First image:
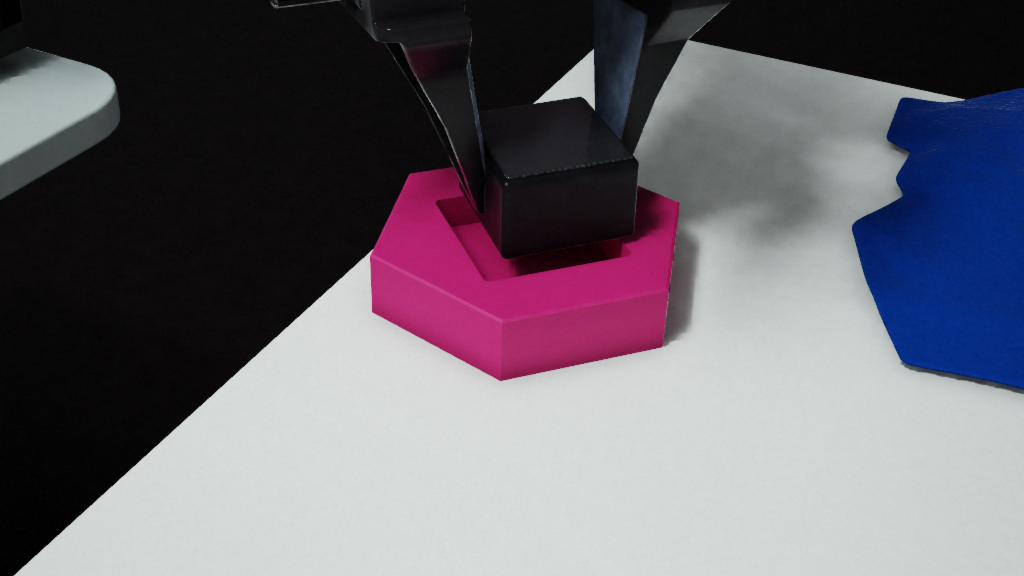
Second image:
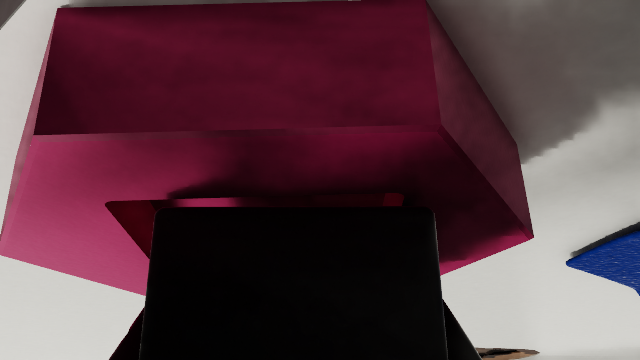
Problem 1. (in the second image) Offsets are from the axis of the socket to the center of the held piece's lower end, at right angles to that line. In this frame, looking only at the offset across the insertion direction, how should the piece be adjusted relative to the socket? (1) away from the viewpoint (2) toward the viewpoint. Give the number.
1

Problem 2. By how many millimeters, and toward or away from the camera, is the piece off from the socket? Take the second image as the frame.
5.2 mm toward the camera.

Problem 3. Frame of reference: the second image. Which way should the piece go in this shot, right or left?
It should go left.
